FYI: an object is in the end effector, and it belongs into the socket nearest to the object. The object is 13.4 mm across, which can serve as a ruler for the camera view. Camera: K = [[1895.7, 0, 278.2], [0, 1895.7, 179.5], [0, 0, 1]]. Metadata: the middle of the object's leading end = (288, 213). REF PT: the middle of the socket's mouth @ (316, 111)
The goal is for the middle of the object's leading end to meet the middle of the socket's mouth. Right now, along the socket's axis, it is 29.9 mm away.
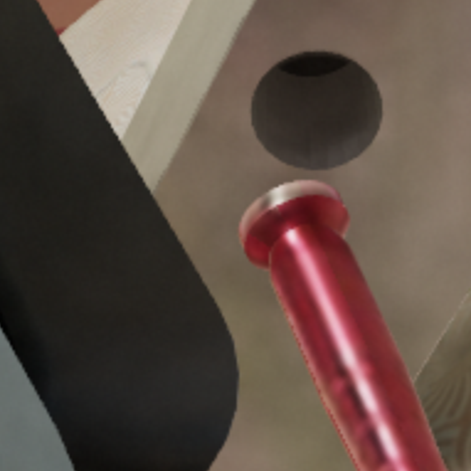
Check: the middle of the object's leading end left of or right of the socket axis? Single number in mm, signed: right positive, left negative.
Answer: -4
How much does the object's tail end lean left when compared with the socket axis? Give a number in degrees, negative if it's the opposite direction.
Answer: -16
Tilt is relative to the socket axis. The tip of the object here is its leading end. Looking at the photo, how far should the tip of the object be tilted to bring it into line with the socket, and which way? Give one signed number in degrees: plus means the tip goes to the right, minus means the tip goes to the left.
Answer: 16°
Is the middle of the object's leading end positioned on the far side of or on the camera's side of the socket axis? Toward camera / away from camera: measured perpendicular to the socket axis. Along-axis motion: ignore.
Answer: Camera's side
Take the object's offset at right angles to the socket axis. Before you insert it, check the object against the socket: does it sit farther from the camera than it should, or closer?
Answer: Closer
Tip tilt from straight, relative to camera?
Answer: 20° toward the camera.
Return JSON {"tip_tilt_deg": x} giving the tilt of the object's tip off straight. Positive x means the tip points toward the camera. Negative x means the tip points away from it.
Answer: {"tip_tilt_deg": 20}
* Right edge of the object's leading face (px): (340, 199)
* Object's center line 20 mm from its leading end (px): (342, 336)
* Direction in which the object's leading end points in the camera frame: [-0.31, -0.70, 0.65]
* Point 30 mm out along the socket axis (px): (324, 217)
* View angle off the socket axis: 26°
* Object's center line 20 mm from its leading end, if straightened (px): (291, 299)
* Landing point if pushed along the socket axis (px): (284, 108)
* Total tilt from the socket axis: 26°
